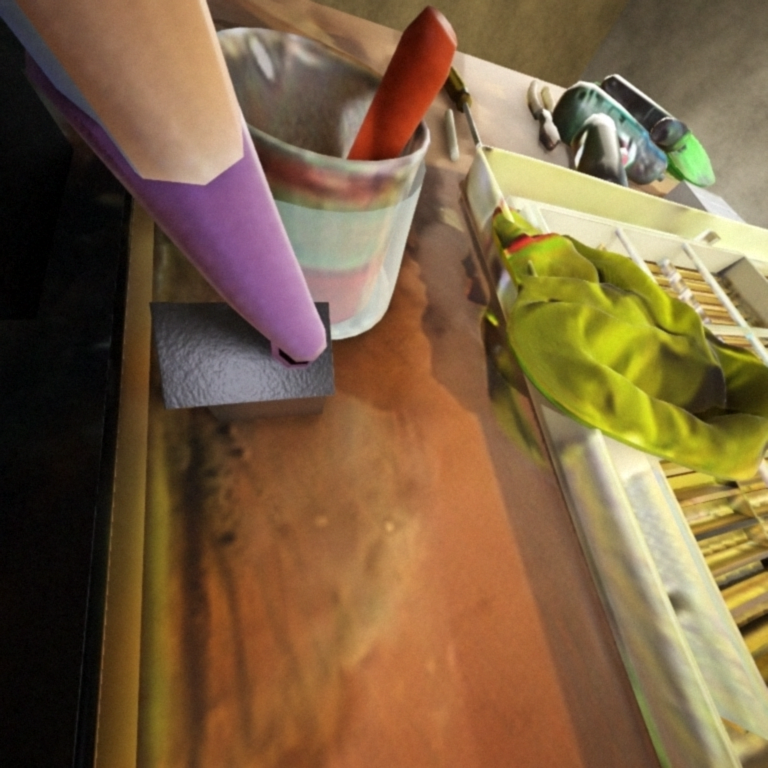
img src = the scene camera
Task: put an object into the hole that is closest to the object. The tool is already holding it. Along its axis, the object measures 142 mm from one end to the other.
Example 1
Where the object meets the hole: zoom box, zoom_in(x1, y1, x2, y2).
zoom_in(210, 250, 380, 420)
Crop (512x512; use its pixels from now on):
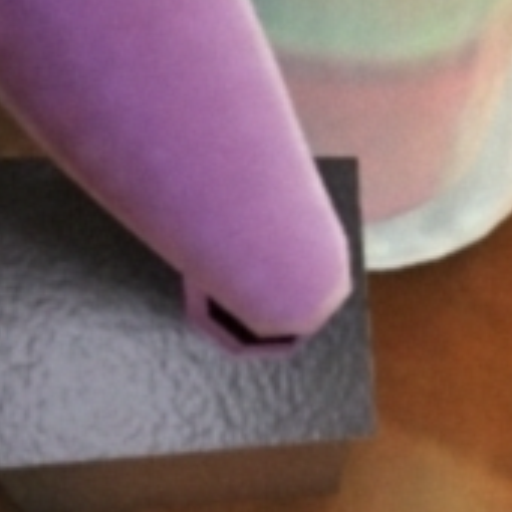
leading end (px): x=283, y=271
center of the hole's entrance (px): x=256, y=285
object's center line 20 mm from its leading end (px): x=225, y=190
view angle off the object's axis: 19°
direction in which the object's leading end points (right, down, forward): [-0.08, 0.12, 0.99]
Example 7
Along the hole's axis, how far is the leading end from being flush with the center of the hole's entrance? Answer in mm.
Unclear from nearly end-on: roughly 0 to 10 mm. A side view would help.
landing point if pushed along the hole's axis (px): x=283, y=272
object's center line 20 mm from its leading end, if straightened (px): x=279, y=258
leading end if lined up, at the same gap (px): x=255, y=284
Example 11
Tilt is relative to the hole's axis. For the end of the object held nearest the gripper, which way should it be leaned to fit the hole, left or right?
right
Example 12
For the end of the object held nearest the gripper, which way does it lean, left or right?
left
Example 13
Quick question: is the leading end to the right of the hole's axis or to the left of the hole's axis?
right
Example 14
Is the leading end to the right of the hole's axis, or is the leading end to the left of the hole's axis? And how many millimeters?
2.5 mm right
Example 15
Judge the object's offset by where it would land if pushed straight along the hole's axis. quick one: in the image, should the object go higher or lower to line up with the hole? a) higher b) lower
b
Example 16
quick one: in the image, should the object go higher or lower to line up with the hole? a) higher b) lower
b
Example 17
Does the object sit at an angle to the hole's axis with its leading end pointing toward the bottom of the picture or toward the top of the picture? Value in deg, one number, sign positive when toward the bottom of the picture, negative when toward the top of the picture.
13
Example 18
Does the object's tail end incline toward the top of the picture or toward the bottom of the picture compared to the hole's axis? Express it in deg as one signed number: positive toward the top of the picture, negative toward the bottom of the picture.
13
